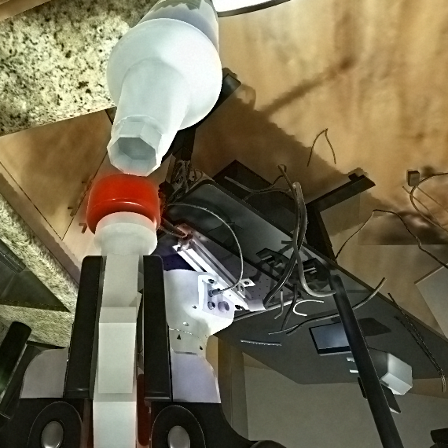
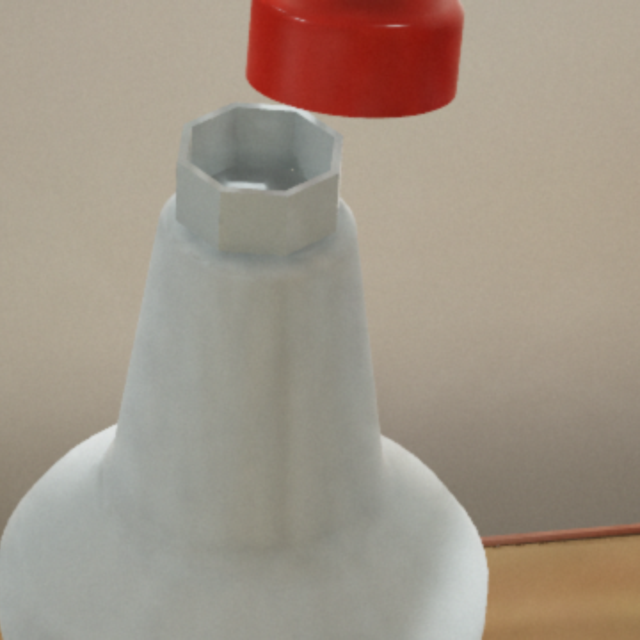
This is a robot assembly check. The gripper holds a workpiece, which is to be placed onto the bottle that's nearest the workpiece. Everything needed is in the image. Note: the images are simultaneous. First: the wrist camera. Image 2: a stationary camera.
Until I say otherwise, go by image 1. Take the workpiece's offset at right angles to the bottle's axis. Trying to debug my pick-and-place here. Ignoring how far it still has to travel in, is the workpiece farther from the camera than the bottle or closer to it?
Farther
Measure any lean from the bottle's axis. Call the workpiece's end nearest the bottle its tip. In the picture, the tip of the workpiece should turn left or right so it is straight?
right
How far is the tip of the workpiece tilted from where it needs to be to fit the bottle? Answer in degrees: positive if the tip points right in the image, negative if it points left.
-13°
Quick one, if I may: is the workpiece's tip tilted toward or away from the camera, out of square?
Away
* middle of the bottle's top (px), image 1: [133, 156]
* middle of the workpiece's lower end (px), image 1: [123, 199]
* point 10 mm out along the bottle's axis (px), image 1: [127, 169]
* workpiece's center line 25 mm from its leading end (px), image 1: [122, 245]
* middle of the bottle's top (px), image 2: [260, 148]
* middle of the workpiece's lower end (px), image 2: [351, 81]
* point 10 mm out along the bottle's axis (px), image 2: [262, 95]
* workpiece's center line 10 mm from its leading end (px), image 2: [356, 20]
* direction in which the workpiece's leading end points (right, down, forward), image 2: [-0.08, 0.92, 0.38]
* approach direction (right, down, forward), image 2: [-0.04, 0.80, 0.59]
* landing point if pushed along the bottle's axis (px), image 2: [346, 165]
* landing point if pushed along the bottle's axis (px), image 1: [131, 177]
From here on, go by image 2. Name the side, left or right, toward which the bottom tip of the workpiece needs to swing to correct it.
right
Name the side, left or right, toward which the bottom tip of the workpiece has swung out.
left
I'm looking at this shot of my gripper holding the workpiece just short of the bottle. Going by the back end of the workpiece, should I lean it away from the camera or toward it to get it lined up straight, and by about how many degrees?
Toward the camera, 14°
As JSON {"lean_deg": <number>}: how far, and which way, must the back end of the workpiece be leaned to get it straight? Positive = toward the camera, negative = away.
{"lean_deg": 14}
